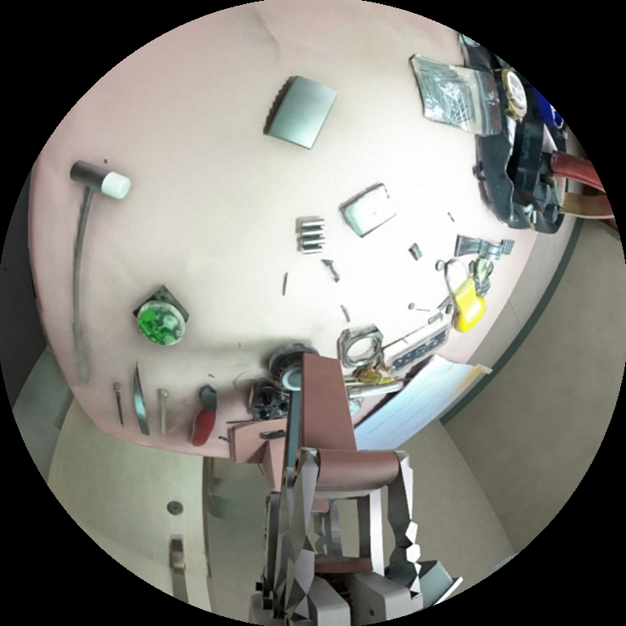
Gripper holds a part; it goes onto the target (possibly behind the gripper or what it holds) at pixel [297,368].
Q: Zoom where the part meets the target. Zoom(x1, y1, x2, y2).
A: zoom(230, 310, 330, 410)
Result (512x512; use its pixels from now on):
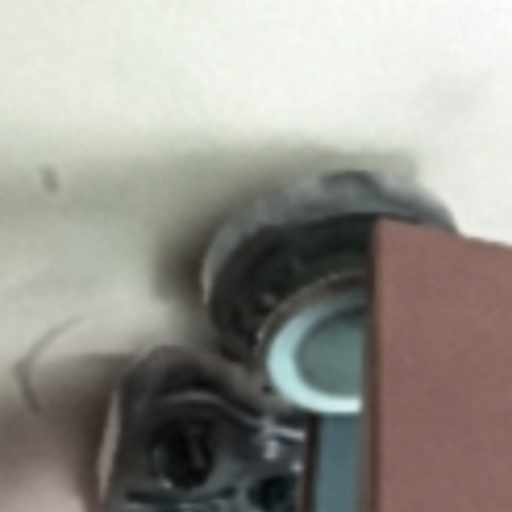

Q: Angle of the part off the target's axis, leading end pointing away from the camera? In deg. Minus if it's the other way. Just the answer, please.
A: +1

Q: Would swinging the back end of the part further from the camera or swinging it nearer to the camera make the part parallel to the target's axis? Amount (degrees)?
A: Further, 1°

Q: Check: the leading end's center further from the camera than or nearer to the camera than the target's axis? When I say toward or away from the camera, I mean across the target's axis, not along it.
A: Nearer

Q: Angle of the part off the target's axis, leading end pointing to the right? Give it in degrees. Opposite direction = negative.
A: +2
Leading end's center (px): (358, 335)
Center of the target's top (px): (343, 298)
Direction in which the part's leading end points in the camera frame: [-0.24, -0.55, 0.80]
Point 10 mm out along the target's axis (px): (362, 361)
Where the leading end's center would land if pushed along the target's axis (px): (340, 276)
